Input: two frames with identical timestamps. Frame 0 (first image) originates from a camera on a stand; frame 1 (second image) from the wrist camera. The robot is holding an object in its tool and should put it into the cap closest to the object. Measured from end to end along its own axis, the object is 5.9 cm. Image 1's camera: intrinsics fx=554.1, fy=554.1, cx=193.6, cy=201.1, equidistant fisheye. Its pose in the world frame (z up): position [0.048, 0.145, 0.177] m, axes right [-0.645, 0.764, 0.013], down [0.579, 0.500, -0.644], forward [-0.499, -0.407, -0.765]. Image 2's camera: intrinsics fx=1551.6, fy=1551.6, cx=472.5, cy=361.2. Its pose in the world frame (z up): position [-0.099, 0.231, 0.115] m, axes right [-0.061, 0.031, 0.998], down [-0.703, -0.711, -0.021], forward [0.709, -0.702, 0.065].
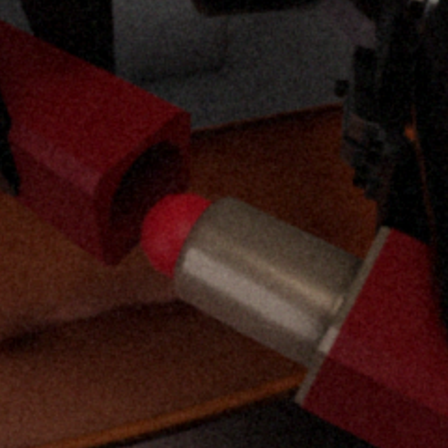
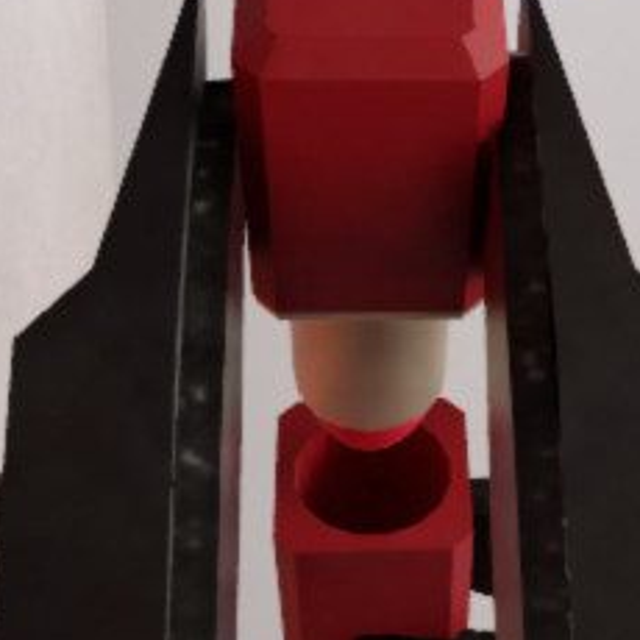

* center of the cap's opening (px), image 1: (147, 190)
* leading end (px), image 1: (150, 218)
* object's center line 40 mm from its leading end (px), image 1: (410, 351)
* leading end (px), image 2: (369, 423)
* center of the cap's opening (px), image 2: (372, 472)
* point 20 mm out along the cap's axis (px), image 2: (369, 342)
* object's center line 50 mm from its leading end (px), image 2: (369, 62)
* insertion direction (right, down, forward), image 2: [-0.03, 0.68, 0.73]
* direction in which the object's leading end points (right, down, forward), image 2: [-0.05, 0.62, 0.79]
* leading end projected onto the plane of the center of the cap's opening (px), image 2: (370, 446)
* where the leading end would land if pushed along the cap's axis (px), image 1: (131, 206)

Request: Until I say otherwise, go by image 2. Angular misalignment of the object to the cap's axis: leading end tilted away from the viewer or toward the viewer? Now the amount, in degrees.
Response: away, 5.0 degrees

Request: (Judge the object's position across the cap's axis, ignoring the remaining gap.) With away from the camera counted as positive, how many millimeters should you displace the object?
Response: -3.6 mm

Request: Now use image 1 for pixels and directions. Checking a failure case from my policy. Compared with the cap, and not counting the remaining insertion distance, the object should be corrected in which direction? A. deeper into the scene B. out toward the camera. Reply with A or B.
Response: A

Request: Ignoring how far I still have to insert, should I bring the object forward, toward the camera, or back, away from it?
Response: I should bring it back.
